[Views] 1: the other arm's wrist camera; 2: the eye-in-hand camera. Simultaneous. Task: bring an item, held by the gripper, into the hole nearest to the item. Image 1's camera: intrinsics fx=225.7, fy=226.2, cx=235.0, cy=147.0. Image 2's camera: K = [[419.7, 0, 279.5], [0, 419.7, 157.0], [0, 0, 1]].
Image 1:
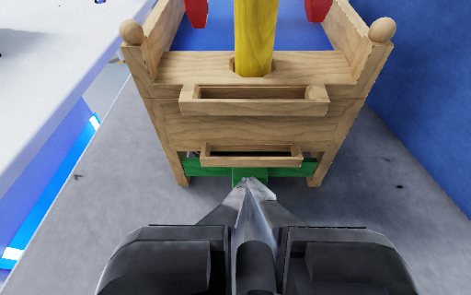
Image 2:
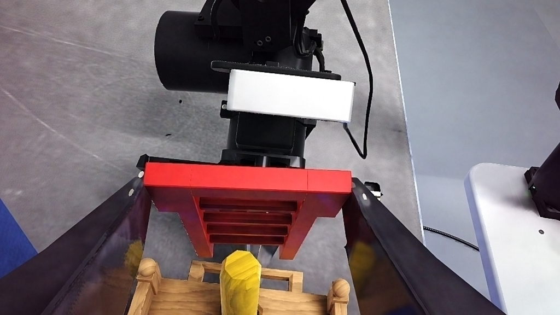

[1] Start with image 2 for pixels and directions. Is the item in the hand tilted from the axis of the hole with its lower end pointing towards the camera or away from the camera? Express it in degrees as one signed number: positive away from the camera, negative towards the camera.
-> +18

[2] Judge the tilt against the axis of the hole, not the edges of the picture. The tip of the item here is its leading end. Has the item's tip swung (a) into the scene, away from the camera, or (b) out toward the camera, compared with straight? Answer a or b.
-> a

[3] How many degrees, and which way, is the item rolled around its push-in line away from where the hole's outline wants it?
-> 5° counterclockwise.

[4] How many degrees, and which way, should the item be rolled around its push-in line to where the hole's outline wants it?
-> 5° clockwise.

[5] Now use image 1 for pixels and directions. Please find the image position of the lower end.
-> [257, 25]

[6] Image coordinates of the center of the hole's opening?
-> [253, 90]

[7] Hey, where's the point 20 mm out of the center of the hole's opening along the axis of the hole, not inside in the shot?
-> [255, 44]

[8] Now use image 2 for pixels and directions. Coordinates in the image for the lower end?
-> [246, 253]

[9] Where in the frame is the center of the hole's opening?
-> [245, 277]

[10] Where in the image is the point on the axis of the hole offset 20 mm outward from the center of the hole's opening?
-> [246, 259]

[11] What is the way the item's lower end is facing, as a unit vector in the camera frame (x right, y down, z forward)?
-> [-0.08, 0.42, 0.91]

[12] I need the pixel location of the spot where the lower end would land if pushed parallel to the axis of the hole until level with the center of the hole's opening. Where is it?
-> [245, 277]

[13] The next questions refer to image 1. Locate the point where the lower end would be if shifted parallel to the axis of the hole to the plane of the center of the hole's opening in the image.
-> [254, 90]

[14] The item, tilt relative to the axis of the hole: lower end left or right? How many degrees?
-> Right, 3 degrees
